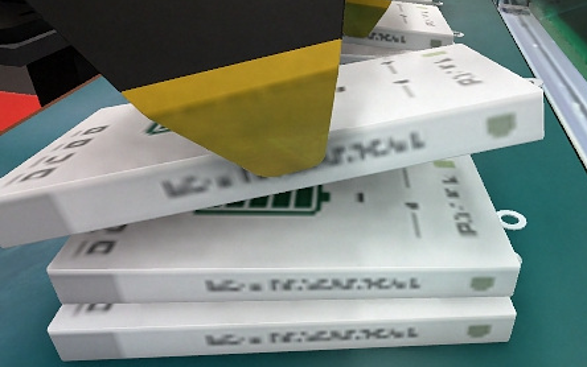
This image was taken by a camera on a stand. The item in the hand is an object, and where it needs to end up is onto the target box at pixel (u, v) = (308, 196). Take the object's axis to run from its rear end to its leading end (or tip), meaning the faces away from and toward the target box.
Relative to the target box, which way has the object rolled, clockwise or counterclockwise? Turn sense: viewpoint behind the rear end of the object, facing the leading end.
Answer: counterclockwise
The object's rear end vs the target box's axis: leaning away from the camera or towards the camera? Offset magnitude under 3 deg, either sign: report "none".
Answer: away
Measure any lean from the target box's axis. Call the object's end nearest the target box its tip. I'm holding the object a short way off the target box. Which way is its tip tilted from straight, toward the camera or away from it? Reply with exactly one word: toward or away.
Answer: toward
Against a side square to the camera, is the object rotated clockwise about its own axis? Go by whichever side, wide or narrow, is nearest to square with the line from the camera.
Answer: yes
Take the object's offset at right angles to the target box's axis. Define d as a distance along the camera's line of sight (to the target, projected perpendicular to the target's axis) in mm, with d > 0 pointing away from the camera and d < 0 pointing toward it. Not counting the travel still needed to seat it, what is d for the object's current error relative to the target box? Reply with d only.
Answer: -5
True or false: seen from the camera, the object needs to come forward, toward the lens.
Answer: False
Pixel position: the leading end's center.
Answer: [292, 142]
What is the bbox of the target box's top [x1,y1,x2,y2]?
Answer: [41, 141, 523, 270]
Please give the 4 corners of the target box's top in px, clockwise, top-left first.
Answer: [139, 141], [470, 151], [523, 266], [41, 270]
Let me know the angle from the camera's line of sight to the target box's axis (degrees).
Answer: 58.8
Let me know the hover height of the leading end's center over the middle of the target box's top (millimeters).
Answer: 23
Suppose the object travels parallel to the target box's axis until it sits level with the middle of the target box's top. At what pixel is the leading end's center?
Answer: [296, 205]
